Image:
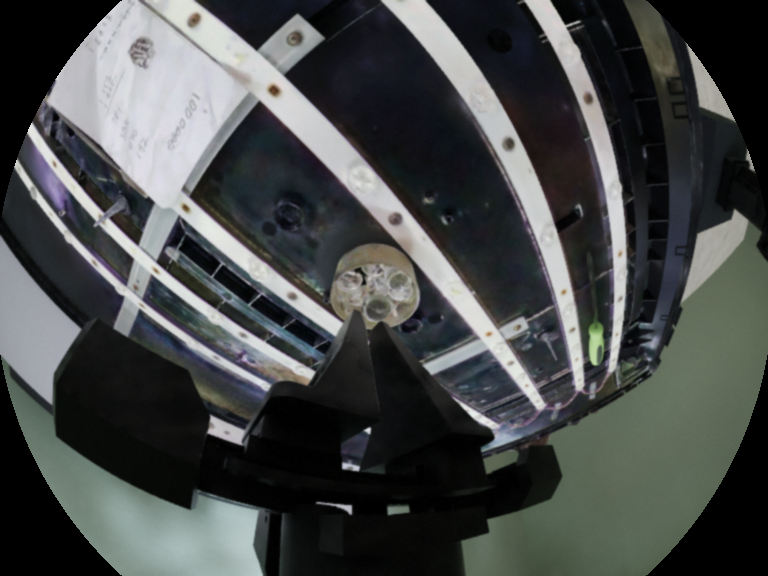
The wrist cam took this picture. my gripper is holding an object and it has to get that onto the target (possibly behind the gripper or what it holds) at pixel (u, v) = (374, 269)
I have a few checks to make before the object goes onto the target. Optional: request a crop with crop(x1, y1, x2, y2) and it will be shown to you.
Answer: crop(330, 230, 440, 340)
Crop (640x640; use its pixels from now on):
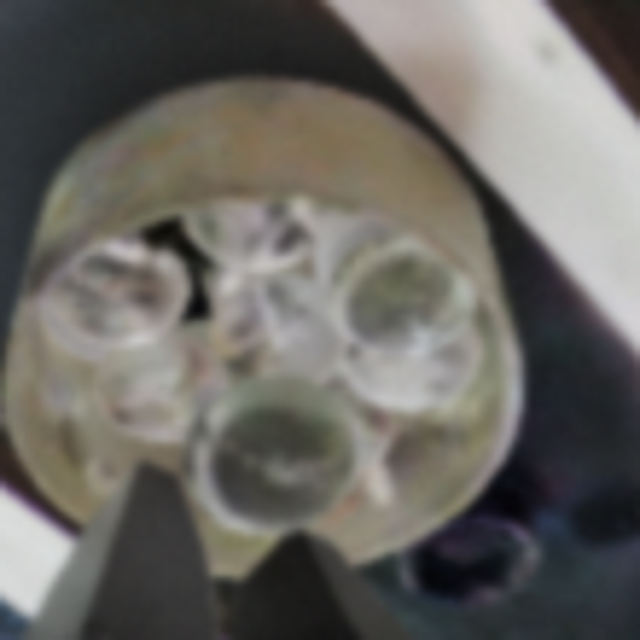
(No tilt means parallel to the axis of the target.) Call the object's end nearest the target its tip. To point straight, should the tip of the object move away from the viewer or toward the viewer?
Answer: toward
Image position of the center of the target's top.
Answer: (257, 227)
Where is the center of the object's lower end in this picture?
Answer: (271, 449)
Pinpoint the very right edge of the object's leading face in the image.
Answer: (361, 441)
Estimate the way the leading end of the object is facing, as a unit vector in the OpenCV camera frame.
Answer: [-0.17, -0.48, 0.86]
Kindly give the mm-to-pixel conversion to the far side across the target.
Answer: 7.9
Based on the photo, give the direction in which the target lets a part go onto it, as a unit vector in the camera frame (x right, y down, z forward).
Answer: [-0.03, -0.65, 0.76]
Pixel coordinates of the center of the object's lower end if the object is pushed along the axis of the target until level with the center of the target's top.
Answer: (266, 227)
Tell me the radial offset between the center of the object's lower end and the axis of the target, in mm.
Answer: 0.9 mm
